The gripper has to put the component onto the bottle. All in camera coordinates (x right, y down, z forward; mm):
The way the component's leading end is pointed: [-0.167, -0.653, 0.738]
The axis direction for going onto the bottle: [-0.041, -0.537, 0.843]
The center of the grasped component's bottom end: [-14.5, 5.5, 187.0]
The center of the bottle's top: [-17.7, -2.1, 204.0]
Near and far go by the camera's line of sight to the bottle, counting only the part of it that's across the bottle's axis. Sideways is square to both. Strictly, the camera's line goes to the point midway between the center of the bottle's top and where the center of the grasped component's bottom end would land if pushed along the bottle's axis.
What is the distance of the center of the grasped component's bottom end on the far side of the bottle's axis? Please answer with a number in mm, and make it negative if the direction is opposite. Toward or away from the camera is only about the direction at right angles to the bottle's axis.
-2.9
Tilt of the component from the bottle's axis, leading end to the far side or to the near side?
near side
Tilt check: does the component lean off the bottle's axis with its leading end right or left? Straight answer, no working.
left
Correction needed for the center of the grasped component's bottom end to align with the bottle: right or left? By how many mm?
2.1 mm left
